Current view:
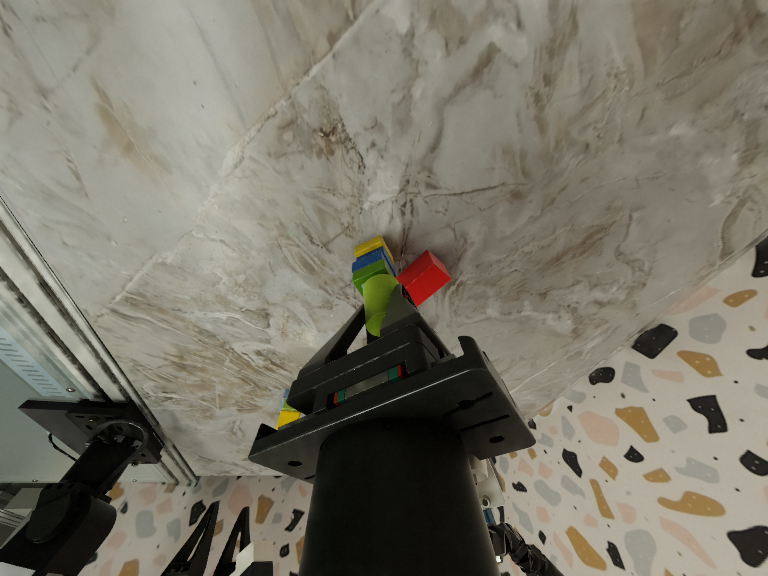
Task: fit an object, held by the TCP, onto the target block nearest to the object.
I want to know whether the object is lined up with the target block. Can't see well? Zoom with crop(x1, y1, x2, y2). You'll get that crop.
crop(330, 230, 440, 340)
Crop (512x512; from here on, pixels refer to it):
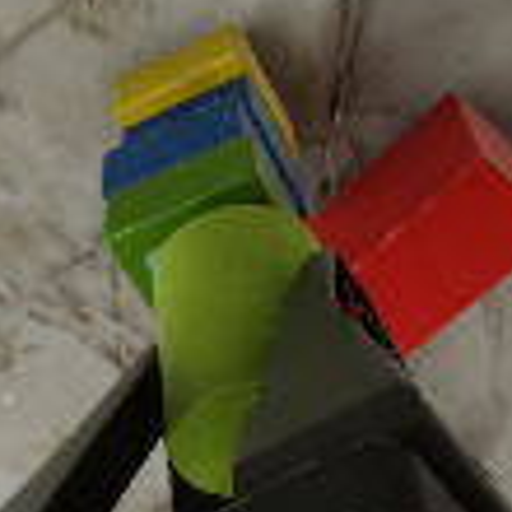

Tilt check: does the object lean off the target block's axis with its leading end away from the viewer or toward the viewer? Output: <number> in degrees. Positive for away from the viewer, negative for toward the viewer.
-6

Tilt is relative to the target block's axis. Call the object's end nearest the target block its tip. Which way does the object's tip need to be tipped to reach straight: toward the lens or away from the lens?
Away from the lens, by 6°.

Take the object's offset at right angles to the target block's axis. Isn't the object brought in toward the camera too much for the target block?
Yes

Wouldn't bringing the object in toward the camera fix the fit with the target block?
No

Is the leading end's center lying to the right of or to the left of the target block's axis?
Right

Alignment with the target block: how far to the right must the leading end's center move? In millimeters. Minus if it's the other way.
-4.1

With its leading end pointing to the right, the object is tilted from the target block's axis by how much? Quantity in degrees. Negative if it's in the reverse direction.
-3

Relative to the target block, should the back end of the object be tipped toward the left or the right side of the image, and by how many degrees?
Toward the left side, 3 degrees

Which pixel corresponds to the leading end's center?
[237, 267]

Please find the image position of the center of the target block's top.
[213, 268]

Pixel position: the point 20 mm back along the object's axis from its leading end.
[252, 354]

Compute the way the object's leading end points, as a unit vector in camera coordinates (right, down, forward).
[-0.12, -0.68, 0.72]

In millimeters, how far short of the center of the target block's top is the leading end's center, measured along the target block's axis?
3.0 mm

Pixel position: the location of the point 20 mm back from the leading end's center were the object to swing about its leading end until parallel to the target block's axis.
[244, 345]

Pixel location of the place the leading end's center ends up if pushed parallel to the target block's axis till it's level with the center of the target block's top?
[237, 256]
